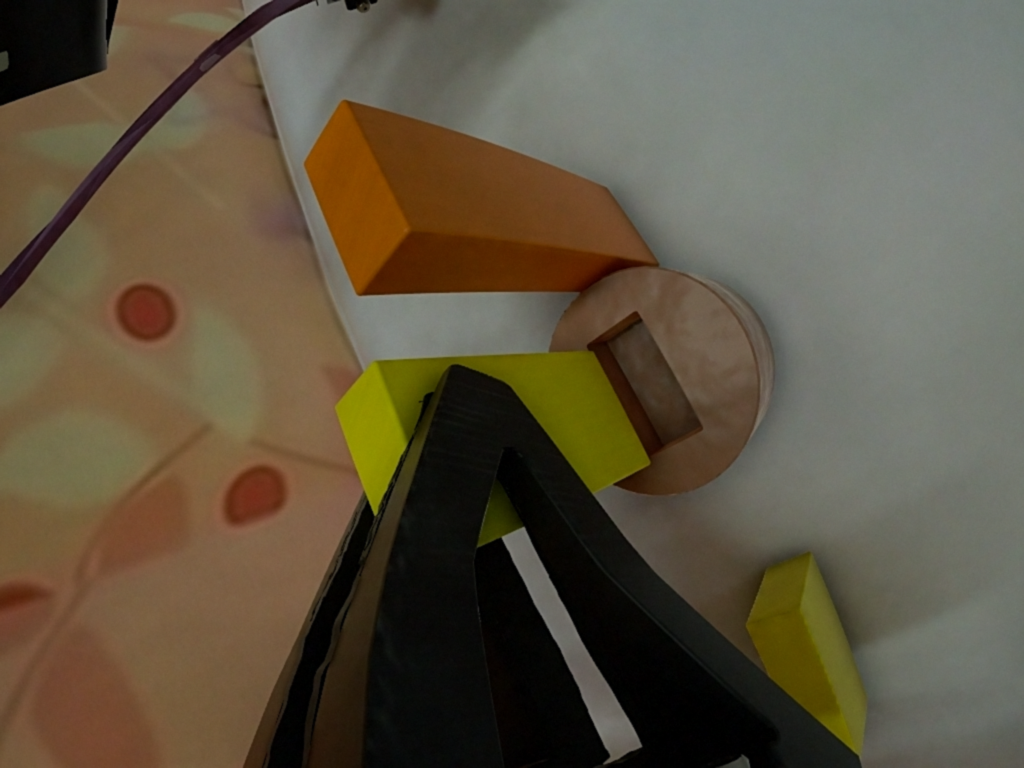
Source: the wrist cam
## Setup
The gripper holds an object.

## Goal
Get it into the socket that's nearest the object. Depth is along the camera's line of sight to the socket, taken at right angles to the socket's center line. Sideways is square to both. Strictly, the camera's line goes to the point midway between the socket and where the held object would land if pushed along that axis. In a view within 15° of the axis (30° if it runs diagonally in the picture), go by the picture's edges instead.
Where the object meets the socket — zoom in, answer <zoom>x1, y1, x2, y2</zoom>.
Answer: <zoom>300, 160, 830, 690</zoom>
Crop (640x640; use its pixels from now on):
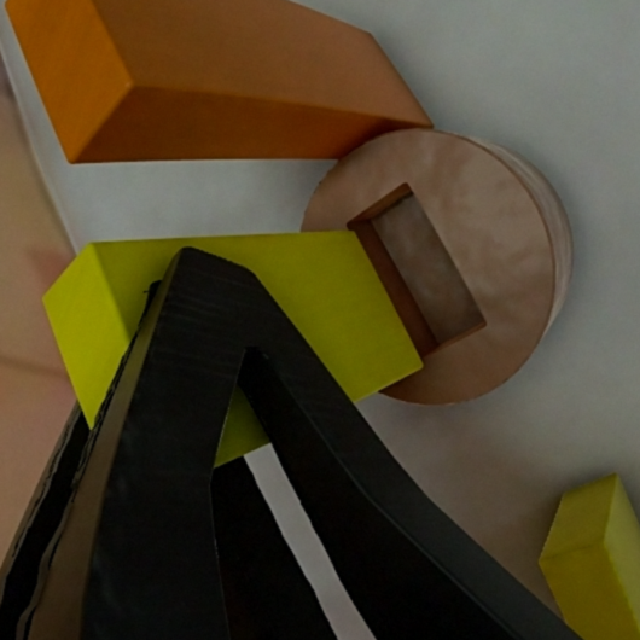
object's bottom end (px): [361, 313]
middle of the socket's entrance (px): [414, 272]
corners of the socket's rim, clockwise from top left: [345, 223], [406, 180], [488, 325], [420, 360]
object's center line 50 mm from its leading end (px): [161, 365]
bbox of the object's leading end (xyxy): [302, 229, 425, 396]
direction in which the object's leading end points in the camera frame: [0.64, -0.07, 0.76]
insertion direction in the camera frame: [0.60, -0.15, 0.78]
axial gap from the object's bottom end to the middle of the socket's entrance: 3 mm
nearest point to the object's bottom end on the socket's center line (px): [409, 274]
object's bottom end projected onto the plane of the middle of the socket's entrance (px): [367, 310]
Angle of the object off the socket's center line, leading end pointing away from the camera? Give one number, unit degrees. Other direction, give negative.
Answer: -1
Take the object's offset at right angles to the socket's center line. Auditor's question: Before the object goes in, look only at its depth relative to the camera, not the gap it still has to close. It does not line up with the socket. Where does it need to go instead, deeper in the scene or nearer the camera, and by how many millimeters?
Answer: Nearer the camera, 13 mm
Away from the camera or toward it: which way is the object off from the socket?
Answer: away
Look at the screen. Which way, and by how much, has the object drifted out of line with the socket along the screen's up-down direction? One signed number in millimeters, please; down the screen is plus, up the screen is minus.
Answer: +3 mm
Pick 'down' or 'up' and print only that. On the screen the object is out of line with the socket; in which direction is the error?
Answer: down
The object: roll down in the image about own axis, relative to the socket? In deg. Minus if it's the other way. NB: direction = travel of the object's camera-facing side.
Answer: -1
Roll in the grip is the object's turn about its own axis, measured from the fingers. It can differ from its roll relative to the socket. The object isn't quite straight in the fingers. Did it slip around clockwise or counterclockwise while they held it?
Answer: It slipped around clockwise, 6 degrees.
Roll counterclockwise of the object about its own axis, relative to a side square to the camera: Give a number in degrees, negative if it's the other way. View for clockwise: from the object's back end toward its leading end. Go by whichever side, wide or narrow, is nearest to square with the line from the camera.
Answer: 14
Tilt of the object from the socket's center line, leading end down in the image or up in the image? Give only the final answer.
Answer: down
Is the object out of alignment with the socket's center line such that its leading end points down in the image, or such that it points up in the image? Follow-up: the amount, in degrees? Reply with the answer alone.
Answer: down, 5 degrees
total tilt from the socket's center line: 5 degrees
